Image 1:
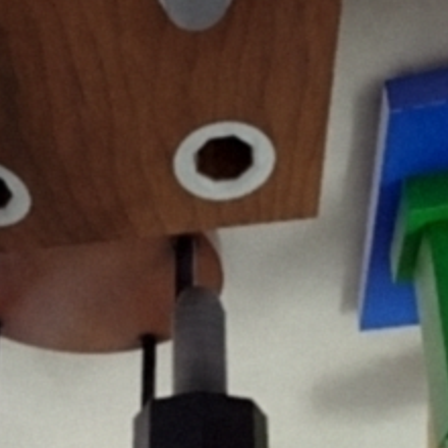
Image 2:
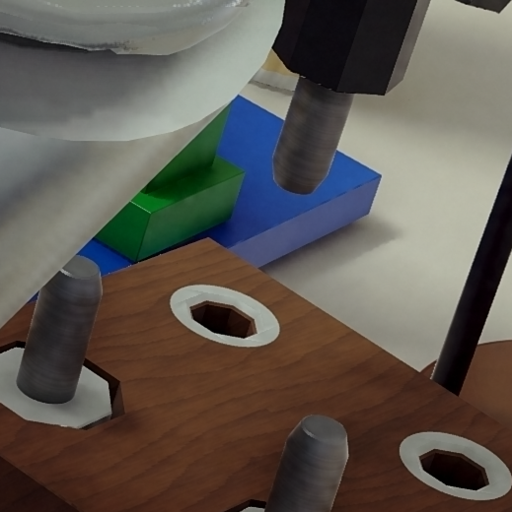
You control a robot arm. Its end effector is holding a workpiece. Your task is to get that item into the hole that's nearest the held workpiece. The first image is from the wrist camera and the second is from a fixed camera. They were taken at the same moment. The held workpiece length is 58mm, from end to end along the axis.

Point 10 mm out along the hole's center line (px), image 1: [225, 205]
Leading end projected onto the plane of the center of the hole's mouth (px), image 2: [245, 331]
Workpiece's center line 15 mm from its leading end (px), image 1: [199, 369]
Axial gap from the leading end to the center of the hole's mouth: 0.0302 m
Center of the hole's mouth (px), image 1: [223, 163]
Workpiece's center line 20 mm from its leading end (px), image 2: [327, 83]
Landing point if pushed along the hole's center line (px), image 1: [196, 164]
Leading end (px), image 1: [198, 295]
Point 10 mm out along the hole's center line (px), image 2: [240, 267]
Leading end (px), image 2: [293, 184]
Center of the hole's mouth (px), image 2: [224, 315]
